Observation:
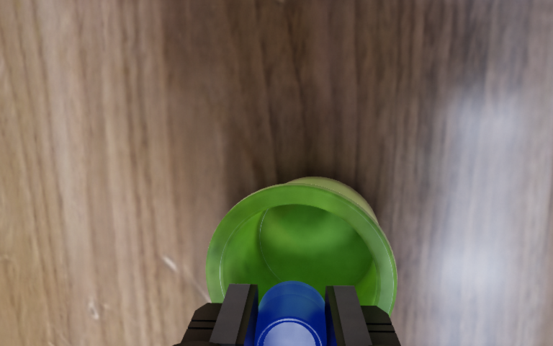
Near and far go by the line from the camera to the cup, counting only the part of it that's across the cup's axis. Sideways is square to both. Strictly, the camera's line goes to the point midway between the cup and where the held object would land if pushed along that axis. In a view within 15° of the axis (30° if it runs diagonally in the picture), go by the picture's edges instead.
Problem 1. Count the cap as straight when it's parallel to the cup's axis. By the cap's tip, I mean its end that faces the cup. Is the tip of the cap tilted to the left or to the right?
The tip is tilted to the left.
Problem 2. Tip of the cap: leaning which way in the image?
Left
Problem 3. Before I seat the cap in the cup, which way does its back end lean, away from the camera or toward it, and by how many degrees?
Toward the camera, by 12 degrees.
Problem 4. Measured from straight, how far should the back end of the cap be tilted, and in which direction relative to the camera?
12°, away from the camera
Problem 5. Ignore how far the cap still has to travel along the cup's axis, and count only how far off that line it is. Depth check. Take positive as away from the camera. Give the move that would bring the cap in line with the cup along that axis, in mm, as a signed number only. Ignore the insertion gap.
-8
